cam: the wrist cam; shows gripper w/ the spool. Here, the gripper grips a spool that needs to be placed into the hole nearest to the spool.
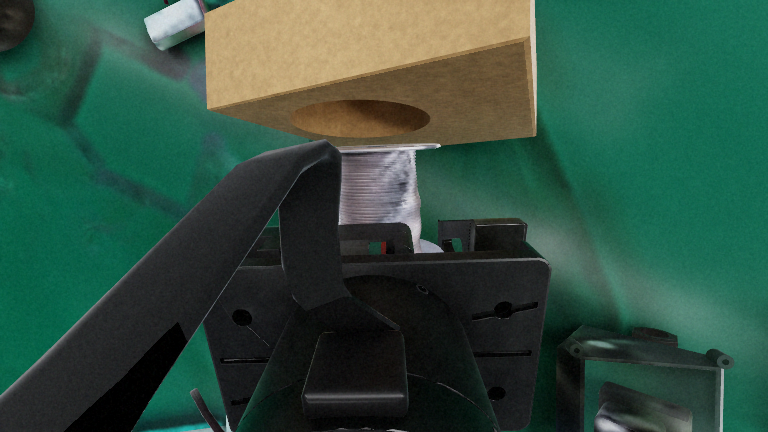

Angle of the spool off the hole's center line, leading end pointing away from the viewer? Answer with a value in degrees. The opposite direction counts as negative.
-12

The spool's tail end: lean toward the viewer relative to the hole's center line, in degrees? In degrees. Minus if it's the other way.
-12

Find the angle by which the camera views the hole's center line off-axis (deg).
75°

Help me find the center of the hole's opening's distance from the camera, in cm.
16.1 cm

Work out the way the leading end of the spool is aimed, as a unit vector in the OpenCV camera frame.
[-0.03, -0.97, -0.24]

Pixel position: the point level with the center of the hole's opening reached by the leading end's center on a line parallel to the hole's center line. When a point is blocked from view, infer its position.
(371,123)

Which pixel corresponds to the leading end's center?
(371,145)

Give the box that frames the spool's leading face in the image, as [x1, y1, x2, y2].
[302, 143, 440, 149]

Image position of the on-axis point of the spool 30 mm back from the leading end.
(374,205)

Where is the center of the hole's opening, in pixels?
(360,122)

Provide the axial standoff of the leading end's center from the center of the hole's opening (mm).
11 mm

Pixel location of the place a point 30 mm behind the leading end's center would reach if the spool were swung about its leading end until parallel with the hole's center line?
(372,206)

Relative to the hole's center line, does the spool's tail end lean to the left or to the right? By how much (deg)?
right, 2°

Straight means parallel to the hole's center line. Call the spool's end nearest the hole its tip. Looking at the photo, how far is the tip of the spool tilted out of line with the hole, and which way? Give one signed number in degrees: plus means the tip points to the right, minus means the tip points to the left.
-2°
